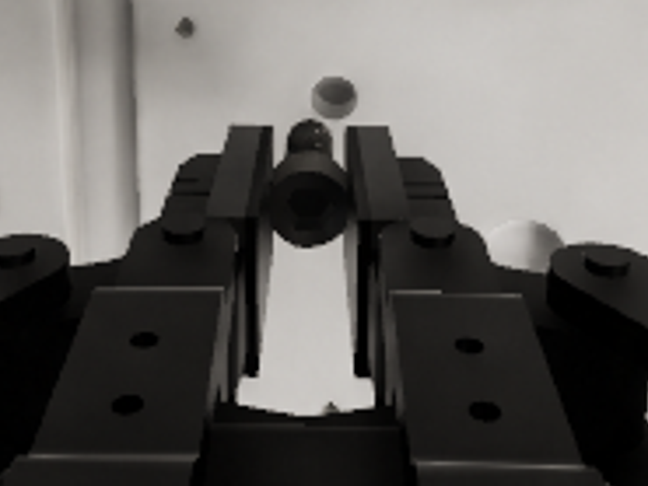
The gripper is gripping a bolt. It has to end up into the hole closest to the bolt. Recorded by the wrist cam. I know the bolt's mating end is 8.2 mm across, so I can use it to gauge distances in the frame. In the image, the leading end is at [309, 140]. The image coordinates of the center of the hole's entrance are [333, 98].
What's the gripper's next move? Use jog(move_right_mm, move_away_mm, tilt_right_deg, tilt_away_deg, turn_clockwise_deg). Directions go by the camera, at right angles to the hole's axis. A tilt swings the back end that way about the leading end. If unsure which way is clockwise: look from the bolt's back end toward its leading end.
jog(2.4, -2.2, -5, 1, 0)
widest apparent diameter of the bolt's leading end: 47 px
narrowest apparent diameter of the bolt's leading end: 43 px
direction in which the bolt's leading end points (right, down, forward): [0.03, -0.25, 0.97]
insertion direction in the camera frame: [0.12, -0.24, 0.96]
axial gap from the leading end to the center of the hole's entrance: 19 mm
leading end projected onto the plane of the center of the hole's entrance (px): [318, 106]
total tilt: 5°
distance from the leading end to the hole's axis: 3 mm
